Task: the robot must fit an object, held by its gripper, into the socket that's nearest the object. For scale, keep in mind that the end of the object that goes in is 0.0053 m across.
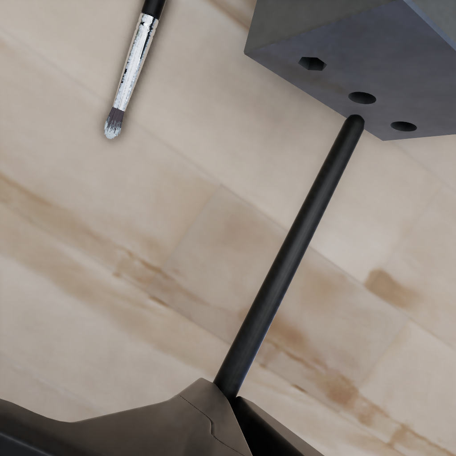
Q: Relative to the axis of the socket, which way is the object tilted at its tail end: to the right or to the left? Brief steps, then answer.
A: Leading end at x=358, y=116
50 mm back along its center line: x=264, y=308
If it were straight, that would be at x=310, y=325
The difference has a component of 47.6 px to the left
At about 4.49 px/mm, that's 47.6 / 4.49 = 10.6 mm
Its tail end leans asin(10.6 / 50) = 12° that way, so its leading end points to the right
Final answer: Left
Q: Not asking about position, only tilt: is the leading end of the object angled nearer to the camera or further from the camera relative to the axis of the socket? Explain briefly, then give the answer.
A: If it were straight, the object would be seen about 68° from end-on
It's seen about 66° from end-on
Its tail end leans 68 - 66 = 2° nearer to the camera, so its leading end points further from the camera
Final answer: Further
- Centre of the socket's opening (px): x=362, y=98
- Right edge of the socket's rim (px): x=376, y=100
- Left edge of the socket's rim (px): x=348, y=95
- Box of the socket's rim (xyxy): [348, 91, 376, 104]
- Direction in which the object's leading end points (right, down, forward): [0.45, -0.89, 0.10]
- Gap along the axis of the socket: 4.6 mm
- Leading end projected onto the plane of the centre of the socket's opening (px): x=362, y=98
